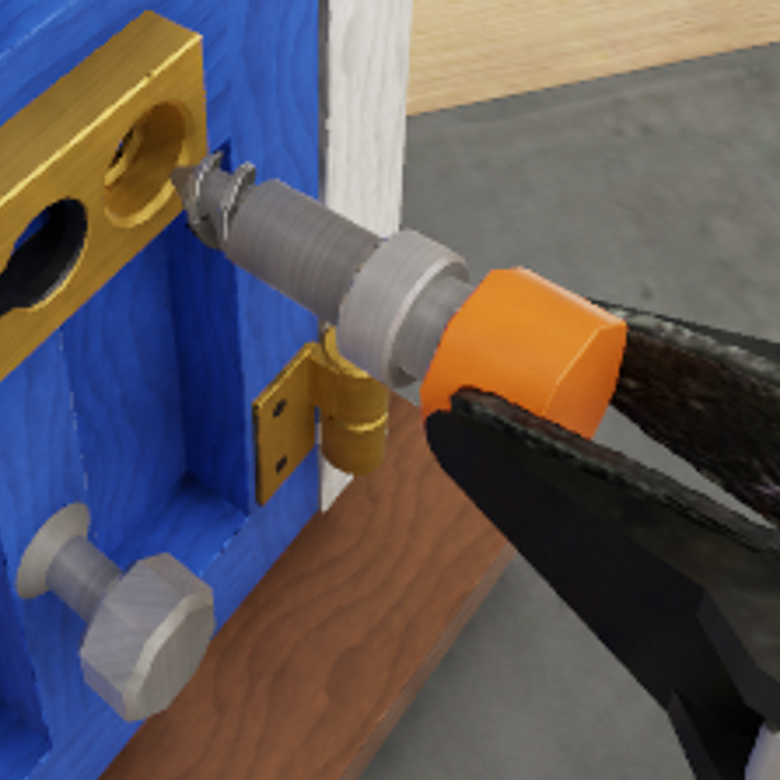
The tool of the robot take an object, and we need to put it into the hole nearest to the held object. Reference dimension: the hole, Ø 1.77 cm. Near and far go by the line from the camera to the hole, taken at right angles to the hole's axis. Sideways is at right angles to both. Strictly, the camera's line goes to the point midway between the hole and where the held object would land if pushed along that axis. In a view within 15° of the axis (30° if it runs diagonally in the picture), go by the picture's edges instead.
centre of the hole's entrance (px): (148, 162)
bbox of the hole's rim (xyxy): [106, 104, 187, 220]
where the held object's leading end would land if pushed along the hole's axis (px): (136, 151)
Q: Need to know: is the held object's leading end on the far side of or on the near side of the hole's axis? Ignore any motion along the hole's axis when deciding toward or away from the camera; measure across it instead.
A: near side
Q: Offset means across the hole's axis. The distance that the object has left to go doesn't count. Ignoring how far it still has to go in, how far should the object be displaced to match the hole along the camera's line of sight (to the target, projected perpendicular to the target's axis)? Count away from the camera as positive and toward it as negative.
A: +4.3 mm
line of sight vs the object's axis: 59°
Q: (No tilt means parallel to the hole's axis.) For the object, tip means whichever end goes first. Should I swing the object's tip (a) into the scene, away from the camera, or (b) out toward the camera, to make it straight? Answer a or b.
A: b
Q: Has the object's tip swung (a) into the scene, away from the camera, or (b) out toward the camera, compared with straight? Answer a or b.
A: a
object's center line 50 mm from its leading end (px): (530, 383)
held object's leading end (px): (173, 172)
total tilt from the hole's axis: 3°
